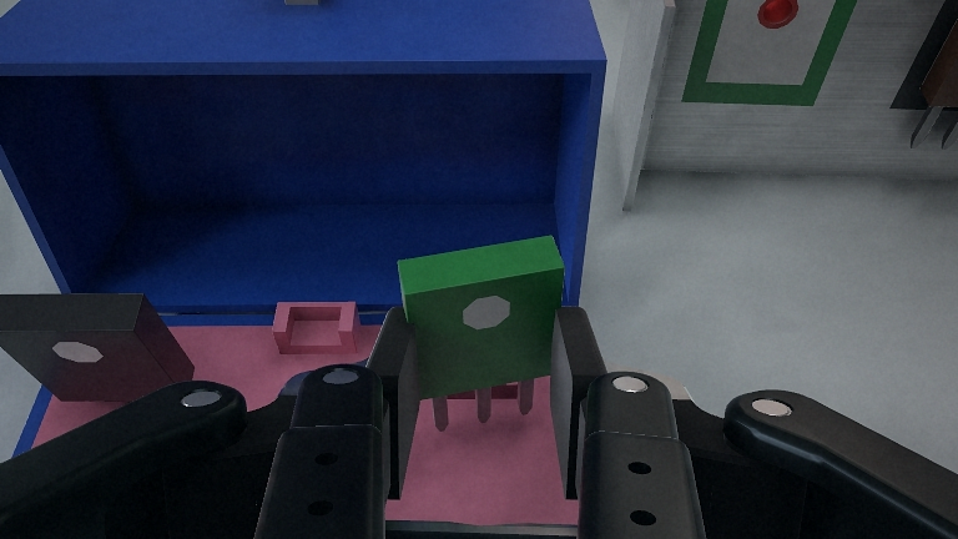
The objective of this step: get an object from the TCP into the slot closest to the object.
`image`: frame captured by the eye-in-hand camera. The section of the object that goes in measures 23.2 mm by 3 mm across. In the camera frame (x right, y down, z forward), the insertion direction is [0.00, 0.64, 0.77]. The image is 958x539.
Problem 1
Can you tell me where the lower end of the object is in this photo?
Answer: [483, 421]

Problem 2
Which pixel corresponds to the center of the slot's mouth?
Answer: [482, 392]

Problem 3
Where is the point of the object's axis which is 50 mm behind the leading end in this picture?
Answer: [481, 278]

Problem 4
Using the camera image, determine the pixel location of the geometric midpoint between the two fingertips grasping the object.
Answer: [486, 350]

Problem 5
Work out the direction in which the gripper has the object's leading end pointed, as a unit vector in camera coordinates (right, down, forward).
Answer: [0.01, 0.69, 0.73]

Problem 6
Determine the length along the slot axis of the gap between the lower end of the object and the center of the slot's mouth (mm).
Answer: 2.7 mm

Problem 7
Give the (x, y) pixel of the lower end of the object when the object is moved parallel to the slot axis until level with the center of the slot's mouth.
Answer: [483, 426]

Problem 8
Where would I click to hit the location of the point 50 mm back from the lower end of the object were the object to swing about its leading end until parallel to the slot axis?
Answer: [484, 290]

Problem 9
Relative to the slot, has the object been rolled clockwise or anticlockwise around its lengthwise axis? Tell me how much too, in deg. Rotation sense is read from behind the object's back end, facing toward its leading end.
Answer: Anticlockwise, 12 deg

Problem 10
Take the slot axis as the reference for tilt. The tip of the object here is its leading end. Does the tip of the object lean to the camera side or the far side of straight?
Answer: It leans to the camera side, by 3°.

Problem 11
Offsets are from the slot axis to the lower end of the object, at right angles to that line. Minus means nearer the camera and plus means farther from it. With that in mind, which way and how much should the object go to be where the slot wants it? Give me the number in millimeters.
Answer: +9.5 mm

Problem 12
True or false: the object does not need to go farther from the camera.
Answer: False

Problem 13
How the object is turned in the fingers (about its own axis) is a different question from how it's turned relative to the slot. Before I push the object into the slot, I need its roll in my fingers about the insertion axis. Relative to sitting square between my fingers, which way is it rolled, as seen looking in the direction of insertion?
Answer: Counterclockwise

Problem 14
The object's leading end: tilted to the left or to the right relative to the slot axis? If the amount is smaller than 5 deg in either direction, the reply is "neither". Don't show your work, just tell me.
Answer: neither

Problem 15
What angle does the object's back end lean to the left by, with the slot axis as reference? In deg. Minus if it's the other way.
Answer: 1
